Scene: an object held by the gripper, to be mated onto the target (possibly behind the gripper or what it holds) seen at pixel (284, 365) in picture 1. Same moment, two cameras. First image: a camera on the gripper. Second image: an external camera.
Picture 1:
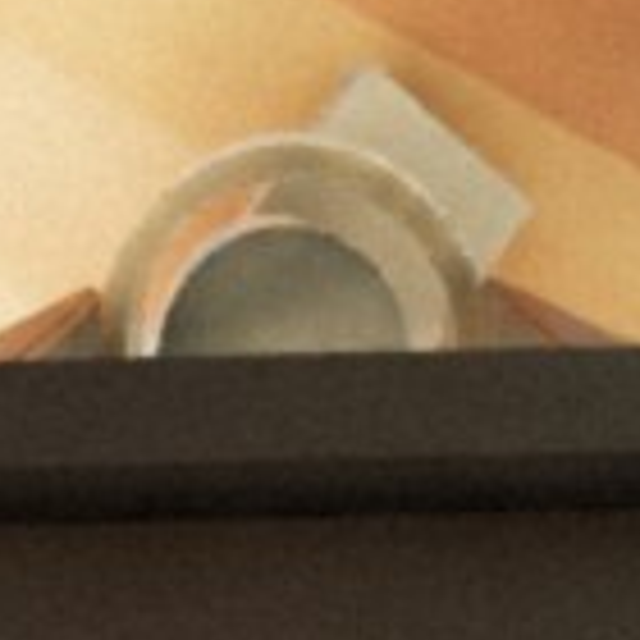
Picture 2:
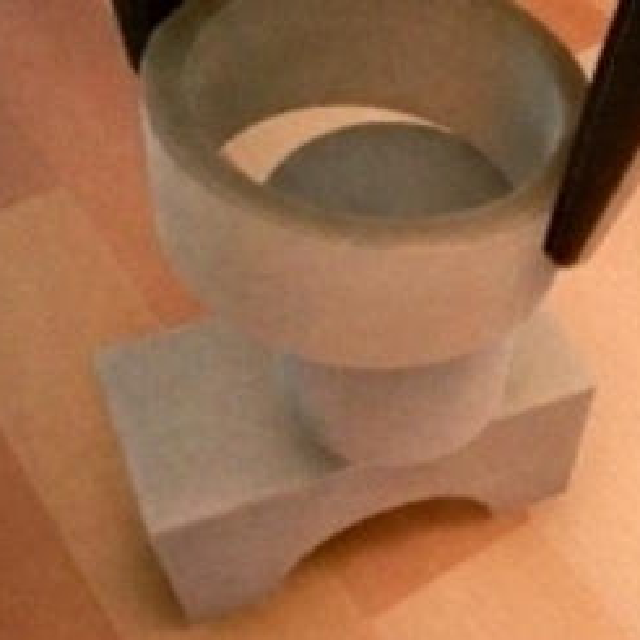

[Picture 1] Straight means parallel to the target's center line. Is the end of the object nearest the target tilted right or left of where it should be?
right
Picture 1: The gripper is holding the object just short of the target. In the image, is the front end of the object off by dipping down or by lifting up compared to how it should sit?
up
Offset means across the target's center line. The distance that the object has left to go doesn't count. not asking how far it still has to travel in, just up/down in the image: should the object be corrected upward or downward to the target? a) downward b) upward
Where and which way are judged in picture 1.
a
